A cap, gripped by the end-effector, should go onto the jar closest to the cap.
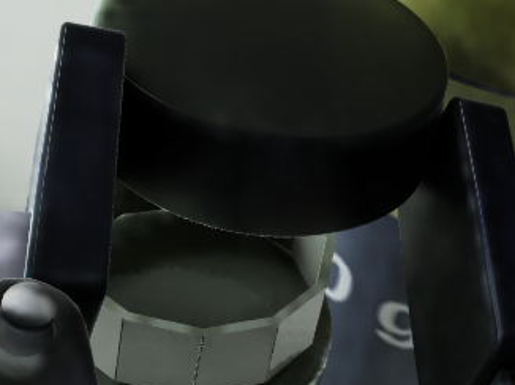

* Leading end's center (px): [260, 129]
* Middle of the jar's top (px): [198, 231]
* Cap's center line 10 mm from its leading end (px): [270, 65]
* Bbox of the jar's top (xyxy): [52, 144, 335, 334]
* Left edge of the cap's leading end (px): [86, 103]
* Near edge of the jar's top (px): [177, 334]
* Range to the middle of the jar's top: 17.3 cm
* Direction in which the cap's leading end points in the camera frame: [-0.20, 0.81, 0.55]
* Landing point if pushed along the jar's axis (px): [240, 230]
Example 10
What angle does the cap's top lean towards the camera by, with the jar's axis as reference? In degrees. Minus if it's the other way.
-1
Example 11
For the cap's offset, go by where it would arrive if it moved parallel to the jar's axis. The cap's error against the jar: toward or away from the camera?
Away
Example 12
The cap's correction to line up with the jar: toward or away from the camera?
Toward
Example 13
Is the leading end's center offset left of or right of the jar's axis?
Right
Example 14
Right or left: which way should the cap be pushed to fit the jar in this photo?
It should be pushed to the left.
